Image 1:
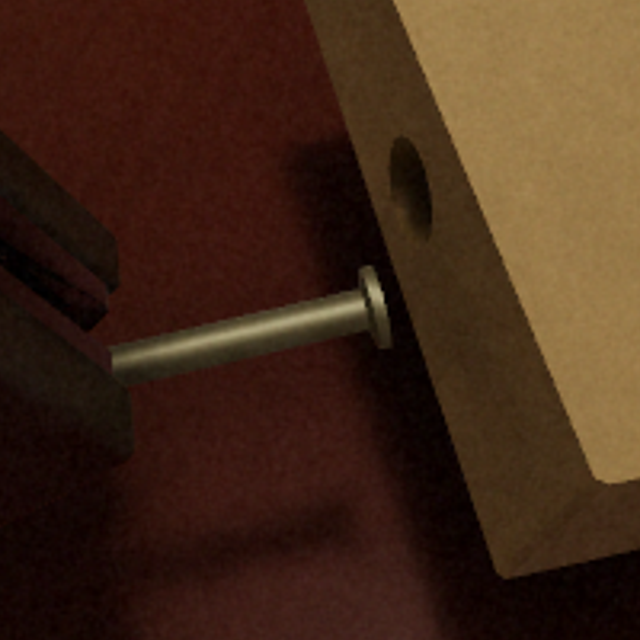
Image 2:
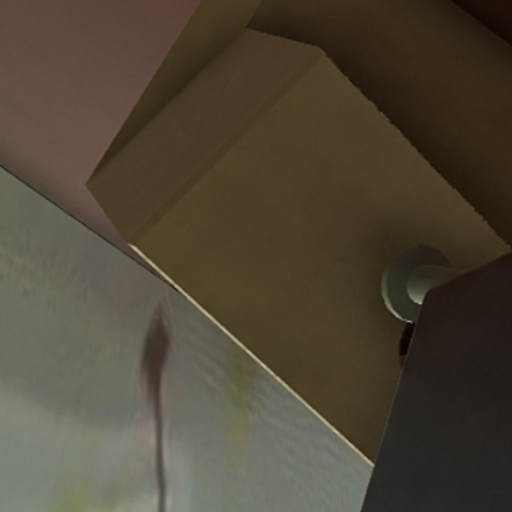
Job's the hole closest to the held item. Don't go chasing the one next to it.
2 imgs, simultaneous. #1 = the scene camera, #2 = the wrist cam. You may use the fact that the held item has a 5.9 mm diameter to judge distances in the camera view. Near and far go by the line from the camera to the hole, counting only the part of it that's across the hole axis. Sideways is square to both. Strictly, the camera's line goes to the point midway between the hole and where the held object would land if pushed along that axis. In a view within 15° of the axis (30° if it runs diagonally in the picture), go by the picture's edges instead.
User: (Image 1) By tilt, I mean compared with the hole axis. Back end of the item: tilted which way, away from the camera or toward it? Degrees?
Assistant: Away from the camera, 11°
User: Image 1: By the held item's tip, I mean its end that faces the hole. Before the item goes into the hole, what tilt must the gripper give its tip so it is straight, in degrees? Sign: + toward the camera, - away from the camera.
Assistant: -11°
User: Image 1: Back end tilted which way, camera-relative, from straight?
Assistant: Away from the camera.
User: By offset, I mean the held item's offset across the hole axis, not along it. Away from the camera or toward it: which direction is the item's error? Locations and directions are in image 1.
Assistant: Toward the camera.
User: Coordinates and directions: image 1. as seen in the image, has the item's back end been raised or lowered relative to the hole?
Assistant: it's been lowered.
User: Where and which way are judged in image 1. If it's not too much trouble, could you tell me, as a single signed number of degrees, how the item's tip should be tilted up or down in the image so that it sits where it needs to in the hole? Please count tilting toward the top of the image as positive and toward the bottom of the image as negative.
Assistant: -4°
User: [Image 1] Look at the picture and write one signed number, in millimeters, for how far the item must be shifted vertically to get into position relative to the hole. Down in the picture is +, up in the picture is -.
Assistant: -8.2 mm
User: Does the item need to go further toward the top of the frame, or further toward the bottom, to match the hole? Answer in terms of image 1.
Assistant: Further toward the top
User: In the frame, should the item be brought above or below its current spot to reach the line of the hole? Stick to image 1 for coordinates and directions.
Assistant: Above
